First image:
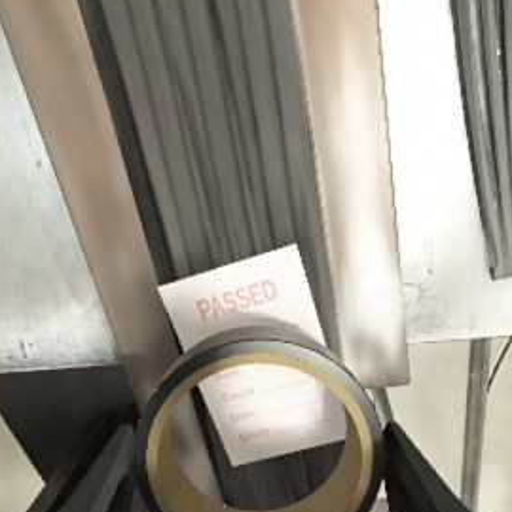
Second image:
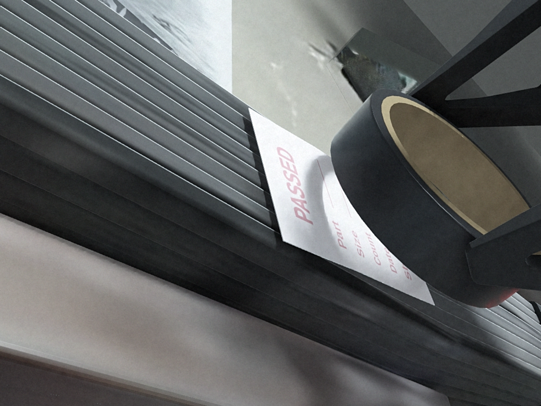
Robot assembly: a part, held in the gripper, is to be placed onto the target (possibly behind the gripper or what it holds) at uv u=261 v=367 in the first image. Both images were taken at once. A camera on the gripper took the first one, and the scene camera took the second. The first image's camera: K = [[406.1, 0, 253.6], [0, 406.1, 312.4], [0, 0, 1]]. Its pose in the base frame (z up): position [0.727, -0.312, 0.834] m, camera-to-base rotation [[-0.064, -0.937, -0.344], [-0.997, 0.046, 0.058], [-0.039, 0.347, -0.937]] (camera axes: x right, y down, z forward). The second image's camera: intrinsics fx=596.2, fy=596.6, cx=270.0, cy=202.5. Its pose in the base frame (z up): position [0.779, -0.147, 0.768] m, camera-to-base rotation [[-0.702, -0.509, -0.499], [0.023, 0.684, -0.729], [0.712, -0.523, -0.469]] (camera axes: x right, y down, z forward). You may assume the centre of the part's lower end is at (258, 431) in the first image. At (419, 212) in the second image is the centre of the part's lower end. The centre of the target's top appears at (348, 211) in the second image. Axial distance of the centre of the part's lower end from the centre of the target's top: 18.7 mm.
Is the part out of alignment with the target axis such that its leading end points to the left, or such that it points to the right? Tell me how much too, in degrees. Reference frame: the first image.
2.5° left
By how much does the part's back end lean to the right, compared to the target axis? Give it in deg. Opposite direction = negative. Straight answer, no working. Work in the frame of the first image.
2.5
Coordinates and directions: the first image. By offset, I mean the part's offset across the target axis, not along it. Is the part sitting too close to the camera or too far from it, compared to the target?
Too far
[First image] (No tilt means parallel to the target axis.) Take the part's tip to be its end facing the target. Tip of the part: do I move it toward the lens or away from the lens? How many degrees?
Toward the lens, 10.8°
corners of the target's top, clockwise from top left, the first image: (156, 287), (297, 243), (353, 439), (232, 467)
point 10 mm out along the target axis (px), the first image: (260, 380)
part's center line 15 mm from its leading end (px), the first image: (259, 451)
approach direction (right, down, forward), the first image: [0.04, -0.35, 0.94]
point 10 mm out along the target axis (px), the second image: (370, 197)
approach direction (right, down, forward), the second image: [-0.71, 0.52, 0.47]
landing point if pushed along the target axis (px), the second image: (378, 237)
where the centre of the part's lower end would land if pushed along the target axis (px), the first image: (259, 404)
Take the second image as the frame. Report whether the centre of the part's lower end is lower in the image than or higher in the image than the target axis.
lower
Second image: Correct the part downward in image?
No
